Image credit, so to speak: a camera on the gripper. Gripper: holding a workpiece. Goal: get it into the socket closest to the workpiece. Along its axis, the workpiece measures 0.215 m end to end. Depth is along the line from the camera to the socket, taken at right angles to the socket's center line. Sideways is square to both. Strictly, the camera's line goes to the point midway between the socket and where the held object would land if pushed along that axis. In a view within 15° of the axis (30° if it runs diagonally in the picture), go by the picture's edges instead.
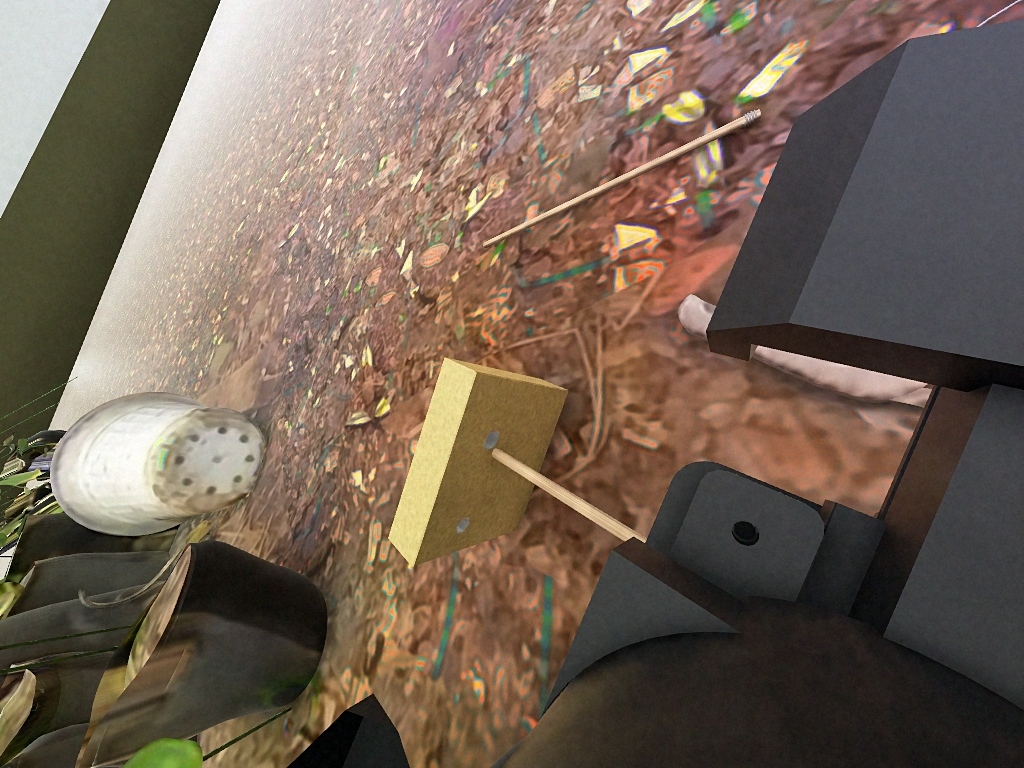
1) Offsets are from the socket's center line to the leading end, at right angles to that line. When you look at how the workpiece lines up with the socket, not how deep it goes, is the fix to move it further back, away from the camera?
No
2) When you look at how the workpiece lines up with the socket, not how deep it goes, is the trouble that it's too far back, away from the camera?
Yes
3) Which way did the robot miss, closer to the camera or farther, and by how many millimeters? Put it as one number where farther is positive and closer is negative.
+2 mm
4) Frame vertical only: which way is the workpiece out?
Toward the bottom
